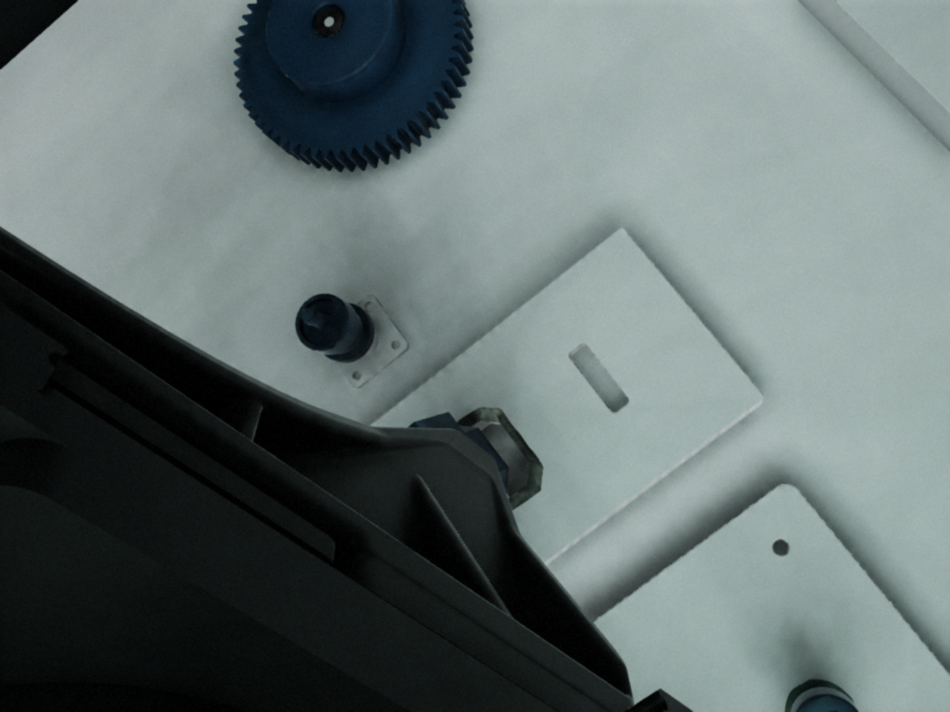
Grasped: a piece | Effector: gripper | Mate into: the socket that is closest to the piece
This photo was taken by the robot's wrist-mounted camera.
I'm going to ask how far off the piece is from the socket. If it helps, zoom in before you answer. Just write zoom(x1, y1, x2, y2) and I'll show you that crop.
zoom(370, 370, 550, 550)
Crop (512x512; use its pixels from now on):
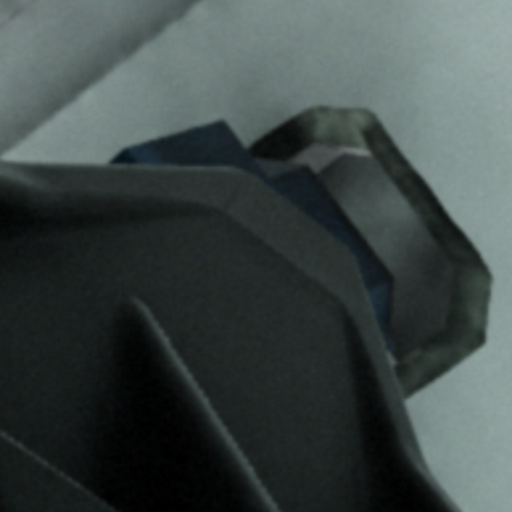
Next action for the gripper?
Tilt the piece's back end 9 degrees right and 13 degrees up in the image, pivoting on its leading end. Move the piece 3.0 mm right and 1.0 mm up in the image. Then guide it straight in.
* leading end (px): (311,255)
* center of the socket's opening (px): (361,245)
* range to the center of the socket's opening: 21.3 cm
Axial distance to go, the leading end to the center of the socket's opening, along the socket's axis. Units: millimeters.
Can't tell exactly when looking along the axis: roughly 0 to 22 mm. A side view would settle it.
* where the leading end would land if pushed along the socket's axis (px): (325,258)
